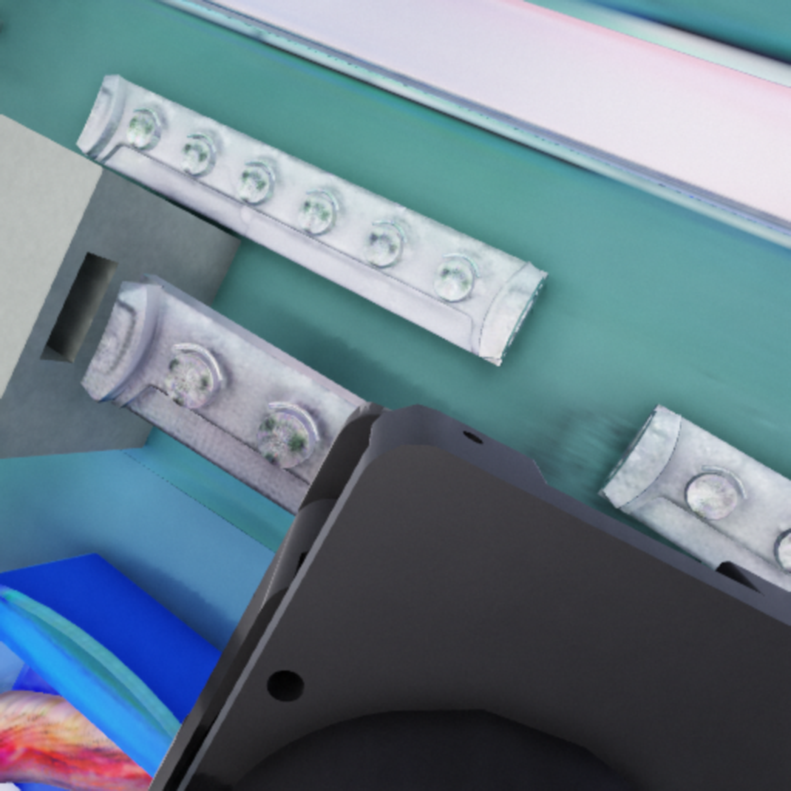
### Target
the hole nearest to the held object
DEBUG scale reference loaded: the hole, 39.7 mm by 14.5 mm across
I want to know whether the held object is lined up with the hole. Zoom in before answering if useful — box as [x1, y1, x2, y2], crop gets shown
[0, 150, 450, 600]
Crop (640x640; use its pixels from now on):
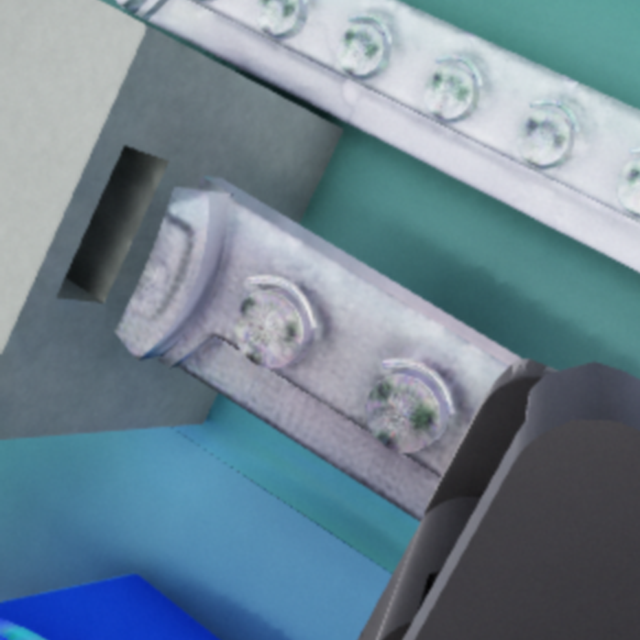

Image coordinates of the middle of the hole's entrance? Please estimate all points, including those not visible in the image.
(113, 227)

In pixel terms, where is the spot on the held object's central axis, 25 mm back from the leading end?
(262, 319)

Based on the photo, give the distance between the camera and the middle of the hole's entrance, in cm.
23.5 cm

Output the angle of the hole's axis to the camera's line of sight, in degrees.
47.6

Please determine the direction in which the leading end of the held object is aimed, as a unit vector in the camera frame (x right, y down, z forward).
[-0.85, -0.51, 0.13]

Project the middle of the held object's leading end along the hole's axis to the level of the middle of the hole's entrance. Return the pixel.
(56, 192)

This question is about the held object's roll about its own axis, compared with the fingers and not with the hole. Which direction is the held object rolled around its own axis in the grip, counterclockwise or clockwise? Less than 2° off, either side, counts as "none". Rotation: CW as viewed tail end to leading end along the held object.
none

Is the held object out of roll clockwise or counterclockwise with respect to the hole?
counterclockwise

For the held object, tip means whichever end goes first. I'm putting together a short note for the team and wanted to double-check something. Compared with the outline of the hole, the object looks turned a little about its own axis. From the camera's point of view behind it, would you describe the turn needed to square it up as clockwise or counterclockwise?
Clockwise

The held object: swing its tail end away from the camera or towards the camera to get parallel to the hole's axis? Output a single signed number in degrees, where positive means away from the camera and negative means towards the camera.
-7.8

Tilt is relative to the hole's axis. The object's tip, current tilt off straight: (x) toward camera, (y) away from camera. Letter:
x

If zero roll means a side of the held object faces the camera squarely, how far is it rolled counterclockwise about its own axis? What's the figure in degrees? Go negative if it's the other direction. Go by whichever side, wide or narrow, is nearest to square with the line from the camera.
+22.2

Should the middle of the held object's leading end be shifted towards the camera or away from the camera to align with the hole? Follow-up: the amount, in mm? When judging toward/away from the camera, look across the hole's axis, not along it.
19 mm away

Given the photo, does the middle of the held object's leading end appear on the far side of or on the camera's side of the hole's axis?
camera's side
